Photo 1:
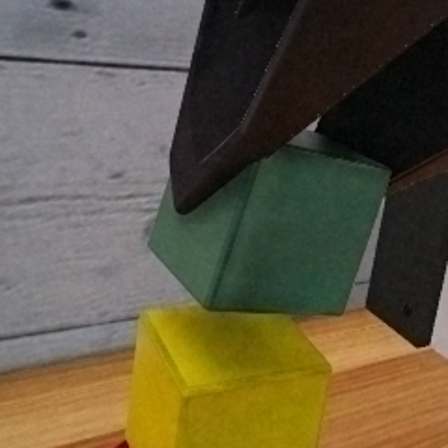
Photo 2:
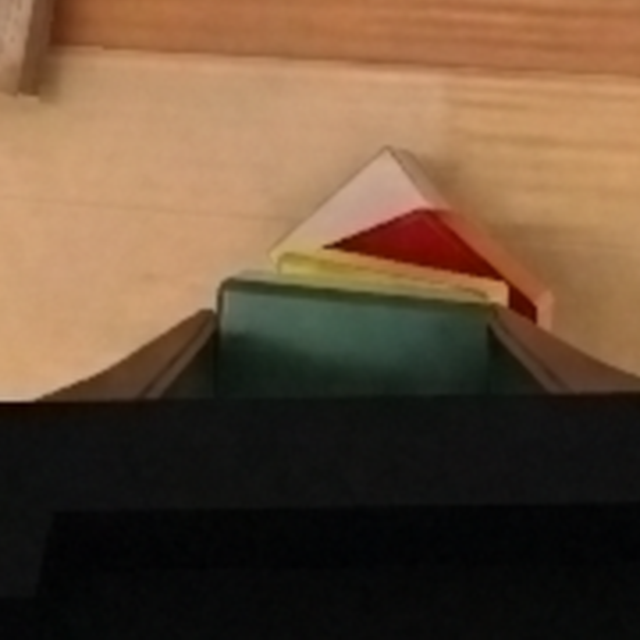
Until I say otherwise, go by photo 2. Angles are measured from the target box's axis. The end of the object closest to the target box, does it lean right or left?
It leans left.

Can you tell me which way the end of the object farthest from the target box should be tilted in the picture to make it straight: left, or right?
Left

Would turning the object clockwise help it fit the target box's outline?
Yes.
